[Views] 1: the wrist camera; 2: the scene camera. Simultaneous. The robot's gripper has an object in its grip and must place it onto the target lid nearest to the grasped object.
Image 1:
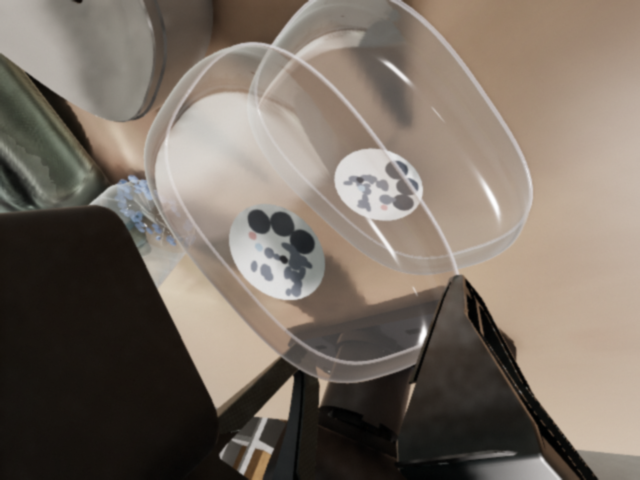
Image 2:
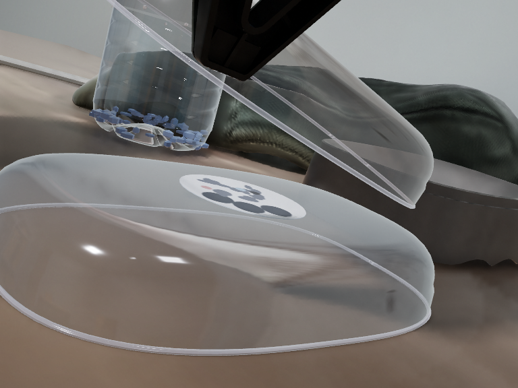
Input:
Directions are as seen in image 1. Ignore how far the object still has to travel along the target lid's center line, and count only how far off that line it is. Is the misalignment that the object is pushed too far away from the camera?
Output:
Yes

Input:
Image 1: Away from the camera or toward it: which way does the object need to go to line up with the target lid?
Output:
toward

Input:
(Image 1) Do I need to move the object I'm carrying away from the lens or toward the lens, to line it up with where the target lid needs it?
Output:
I need to move it toward the lens.

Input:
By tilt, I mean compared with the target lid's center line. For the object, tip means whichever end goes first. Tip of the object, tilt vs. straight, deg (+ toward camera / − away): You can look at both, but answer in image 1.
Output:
-20°

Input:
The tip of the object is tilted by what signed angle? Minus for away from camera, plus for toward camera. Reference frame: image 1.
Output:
-20°

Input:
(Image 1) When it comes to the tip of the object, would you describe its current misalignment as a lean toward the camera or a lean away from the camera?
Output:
Away

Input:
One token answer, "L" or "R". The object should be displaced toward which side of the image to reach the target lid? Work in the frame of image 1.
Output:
R

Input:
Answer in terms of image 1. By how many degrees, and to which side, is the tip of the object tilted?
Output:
8° to the right

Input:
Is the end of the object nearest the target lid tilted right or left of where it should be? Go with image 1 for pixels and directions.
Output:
right

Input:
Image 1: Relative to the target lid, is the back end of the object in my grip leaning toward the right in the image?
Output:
No
